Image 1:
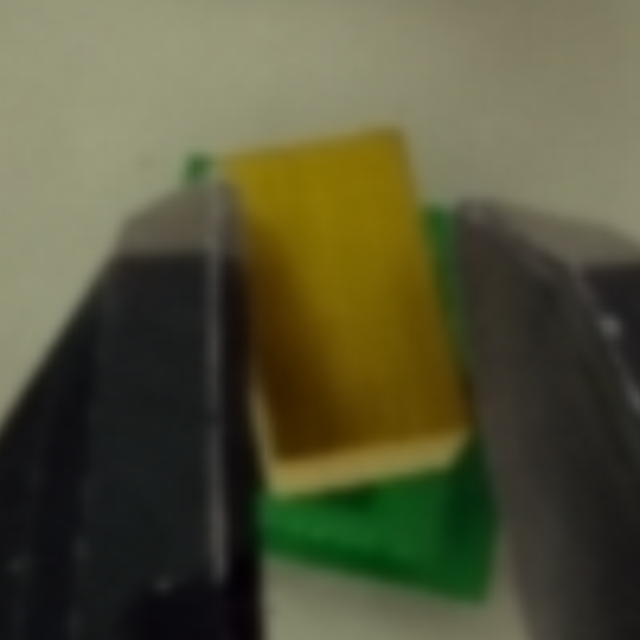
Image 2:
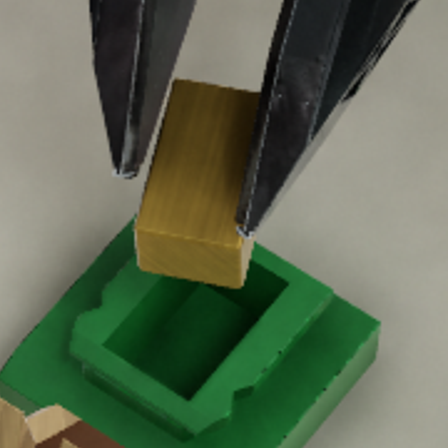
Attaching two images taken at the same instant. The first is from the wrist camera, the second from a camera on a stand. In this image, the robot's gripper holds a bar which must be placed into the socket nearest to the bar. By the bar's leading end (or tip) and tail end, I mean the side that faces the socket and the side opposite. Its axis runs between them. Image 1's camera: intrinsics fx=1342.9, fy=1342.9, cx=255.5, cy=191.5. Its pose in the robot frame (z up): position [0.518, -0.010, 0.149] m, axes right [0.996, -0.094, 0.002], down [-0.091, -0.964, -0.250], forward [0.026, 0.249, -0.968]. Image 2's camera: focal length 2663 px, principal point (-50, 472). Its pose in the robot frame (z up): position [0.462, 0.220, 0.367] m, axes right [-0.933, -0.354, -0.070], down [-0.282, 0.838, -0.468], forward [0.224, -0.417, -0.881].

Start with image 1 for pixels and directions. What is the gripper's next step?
Swing the bar's tail end 7° down in the image, pivoting on its leading end. Turn it 23° clockwise, as seen from its tail end. Shift the bar 2 mm right. Then push it straight in.
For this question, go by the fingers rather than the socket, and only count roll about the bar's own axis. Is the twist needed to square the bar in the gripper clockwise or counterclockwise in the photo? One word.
clockwise
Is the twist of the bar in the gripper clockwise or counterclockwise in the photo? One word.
counterclockwise
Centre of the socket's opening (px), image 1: (331, 376)
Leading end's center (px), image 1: (332, 335)
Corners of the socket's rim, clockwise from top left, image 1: (280, 241), (432, 274), (384, 519), (225, 482)
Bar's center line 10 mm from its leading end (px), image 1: (338, 301)
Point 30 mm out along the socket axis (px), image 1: (349, 337)
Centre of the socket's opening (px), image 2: (196, 314)
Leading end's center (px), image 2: (209, 204)
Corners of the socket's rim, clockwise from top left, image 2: (202, 228), (291, 283), (189, 402), (100, 345)
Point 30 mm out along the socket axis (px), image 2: (198, 210)
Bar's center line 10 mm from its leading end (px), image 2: (207, 174)
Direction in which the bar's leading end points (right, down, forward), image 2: [0.12, 0.35, 0.93]
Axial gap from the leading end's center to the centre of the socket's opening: 32 mm
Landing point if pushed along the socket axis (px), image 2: (206, 316)
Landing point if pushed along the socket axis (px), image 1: (316, 378)
